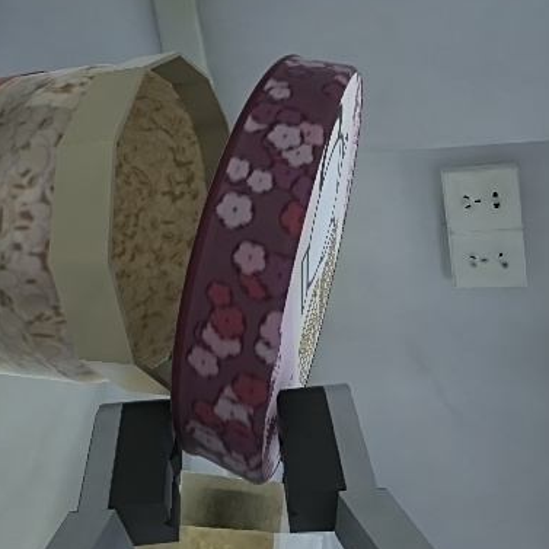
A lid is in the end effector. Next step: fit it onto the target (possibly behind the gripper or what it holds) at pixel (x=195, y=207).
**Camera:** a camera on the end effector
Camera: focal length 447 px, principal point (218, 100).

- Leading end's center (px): (260, 235)
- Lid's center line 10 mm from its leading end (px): (294, 246)
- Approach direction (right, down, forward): [-0.94, 0.11, 0.32]
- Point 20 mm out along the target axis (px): (259, 205)
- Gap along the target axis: 19.8 mm
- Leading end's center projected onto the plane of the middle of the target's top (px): (195, 236)
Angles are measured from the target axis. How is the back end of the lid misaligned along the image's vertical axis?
Tilted down
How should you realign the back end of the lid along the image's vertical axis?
Tilt it up
